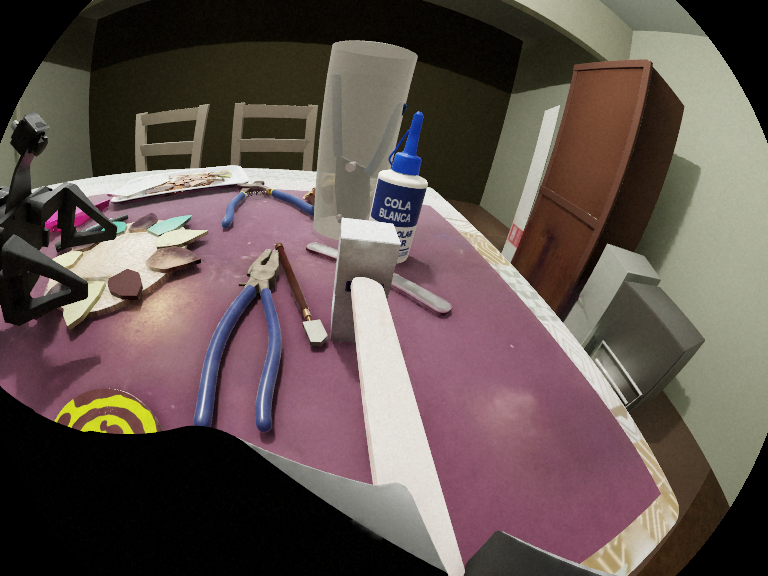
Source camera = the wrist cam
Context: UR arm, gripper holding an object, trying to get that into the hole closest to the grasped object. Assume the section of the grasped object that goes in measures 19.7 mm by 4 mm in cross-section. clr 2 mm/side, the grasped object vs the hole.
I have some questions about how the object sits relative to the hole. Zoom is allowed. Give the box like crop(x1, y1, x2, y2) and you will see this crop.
crop(270, 210, 450, 390)
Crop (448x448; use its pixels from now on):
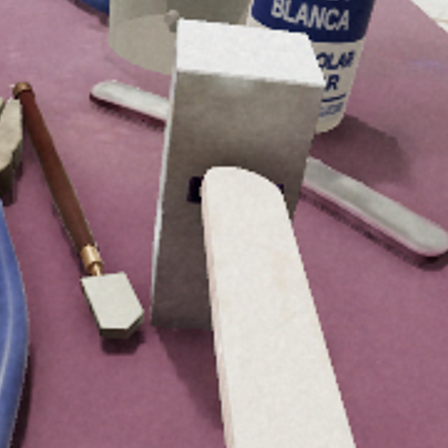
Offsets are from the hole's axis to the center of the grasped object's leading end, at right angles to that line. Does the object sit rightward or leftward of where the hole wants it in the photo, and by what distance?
Rightward, 1.3 mm
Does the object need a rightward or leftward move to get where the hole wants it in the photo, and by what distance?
Leftward, 1.3 mm
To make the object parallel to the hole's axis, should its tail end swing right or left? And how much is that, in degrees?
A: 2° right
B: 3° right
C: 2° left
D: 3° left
C
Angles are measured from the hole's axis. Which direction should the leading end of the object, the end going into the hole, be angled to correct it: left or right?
right
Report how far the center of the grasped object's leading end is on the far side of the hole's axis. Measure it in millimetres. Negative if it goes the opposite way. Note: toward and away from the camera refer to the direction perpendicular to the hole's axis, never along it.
-12.1
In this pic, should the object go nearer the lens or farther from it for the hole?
Farther
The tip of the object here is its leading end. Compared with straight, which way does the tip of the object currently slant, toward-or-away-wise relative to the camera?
Away from the camera
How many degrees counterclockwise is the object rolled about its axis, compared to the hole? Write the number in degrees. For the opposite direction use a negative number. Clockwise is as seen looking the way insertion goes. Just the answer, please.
-10
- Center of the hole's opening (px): x=235, y=193
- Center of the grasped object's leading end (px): x=238, y=175
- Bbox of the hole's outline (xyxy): [190, 177, 280, 208]
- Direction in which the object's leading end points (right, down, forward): [-0.14, -0.49, 0.86]
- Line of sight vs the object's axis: 28°
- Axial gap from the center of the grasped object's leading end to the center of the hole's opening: 9.4 mm
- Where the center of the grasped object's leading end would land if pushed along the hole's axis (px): x=236, y=155
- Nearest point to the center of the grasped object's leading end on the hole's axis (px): x=237, y=214
